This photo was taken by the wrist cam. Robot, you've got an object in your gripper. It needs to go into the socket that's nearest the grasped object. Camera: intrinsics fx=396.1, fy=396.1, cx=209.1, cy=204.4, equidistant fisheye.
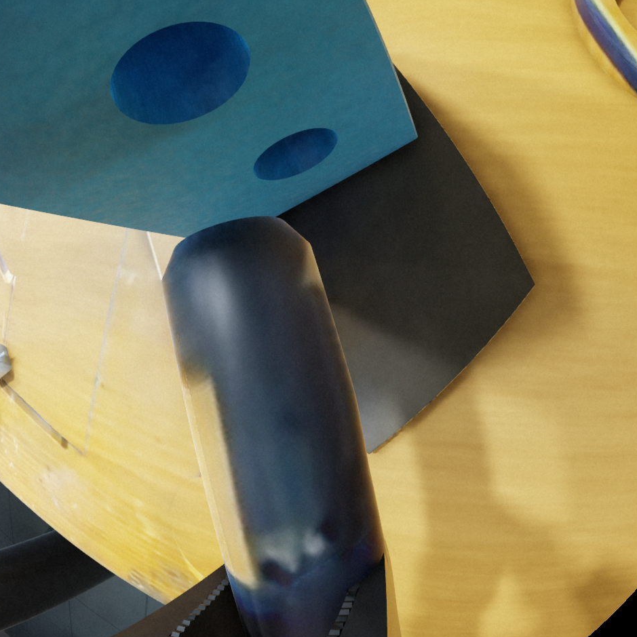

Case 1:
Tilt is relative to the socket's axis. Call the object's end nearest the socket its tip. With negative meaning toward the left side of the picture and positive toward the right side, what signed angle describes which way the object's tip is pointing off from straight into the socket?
+5°

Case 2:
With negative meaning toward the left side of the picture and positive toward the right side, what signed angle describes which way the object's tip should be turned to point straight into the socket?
-5°

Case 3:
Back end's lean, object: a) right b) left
b

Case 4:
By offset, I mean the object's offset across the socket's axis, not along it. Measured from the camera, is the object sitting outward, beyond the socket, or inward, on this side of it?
Outward
